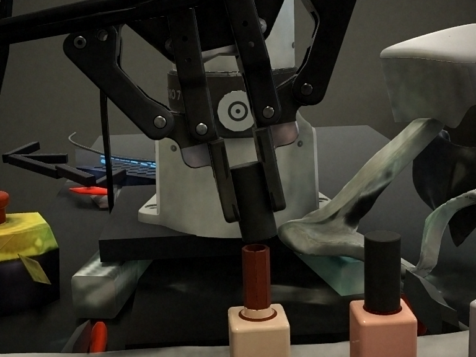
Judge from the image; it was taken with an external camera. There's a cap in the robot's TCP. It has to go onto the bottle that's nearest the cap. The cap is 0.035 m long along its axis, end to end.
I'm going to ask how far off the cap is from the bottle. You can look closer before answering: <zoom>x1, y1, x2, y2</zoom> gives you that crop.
<zoom>200, 130, 340, 270</zoom>
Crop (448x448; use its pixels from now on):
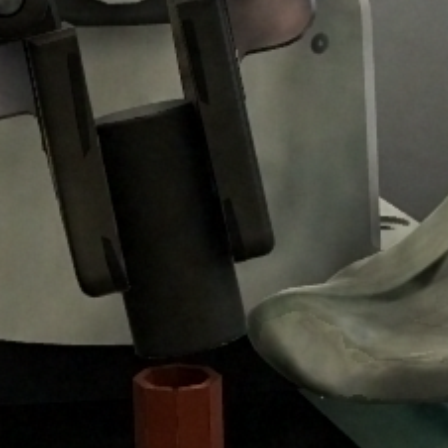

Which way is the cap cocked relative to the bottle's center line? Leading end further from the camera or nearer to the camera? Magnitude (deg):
6° nearer

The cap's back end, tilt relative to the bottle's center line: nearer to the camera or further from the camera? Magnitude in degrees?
6° further

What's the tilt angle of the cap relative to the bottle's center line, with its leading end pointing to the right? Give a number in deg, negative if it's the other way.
11

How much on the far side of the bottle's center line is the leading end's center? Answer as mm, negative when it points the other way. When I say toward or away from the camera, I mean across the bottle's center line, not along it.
5
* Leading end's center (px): (192, 341)
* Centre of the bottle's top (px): (176, 377)
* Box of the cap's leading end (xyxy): [135, 325, 248, 359]
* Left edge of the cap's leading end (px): (135, 354)
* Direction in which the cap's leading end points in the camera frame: [0.22, 0.97, 0.11]
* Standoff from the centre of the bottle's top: 4 mm
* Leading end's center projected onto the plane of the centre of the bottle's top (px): (193, 366)
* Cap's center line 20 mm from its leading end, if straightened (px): (187, 208)
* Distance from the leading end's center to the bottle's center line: 5 mm
